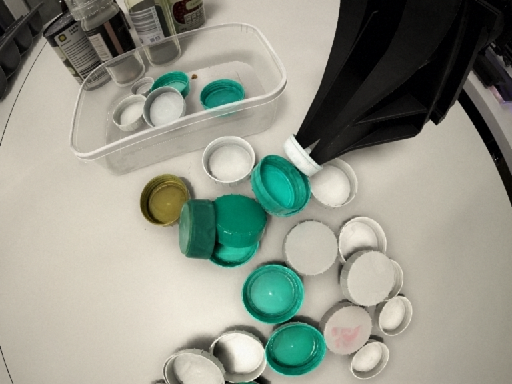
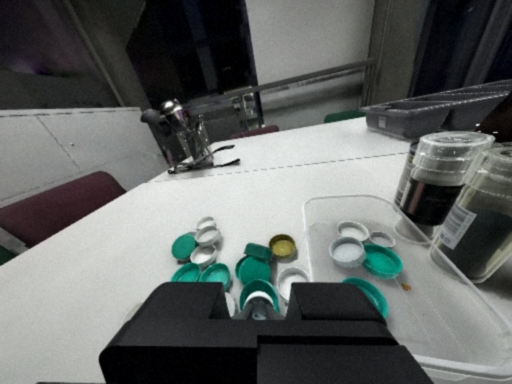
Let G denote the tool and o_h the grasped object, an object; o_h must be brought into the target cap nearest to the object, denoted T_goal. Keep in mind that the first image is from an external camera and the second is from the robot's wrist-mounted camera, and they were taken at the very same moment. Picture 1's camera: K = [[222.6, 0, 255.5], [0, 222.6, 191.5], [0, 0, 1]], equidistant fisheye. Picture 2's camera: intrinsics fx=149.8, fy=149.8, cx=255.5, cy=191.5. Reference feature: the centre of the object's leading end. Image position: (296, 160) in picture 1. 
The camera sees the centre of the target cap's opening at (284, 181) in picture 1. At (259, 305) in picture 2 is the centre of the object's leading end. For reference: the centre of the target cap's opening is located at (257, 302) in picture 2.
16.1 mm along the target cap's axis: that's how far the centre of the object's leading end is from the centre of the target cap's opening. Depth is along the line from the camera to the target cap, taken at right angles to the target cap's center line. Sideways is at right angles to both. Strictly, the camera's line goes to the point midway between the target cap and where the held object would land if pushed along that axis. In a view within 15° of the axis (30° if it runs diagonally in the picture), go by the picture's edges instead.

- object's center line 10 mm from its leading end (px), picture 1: (308, 150)
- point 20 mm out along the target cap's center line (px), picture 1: (306, 166)
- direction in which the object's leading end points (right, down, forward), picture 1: [-0.68, 0.61, 0.41]
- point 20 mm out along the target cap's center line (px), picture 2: (251, 309)
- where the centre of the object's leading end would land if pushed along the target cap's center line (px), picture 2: (263, 300)
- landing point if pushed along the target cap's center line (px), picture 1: (279, 173)
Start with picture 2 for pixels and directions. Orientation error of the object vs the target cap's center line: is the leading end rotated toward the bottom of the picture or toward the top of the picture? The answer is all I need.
up
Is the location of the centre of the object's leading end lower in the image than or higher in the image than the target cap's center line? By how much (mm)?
higher, 2 mm
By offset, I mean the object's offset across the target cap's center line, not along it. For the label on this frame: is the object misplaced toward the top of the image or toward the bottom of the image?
Top
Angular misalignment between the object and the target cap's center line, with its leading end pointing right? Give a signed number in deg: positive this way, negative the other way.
-13
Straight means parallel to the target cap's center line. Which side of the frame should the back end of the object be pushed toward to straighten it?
Left
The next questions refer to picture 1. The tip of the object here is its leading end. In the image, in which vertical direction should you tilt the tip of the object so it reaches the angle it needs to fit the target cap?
Up
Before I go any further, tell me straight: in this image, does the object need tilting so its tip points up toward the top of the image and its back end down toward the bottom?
Yes
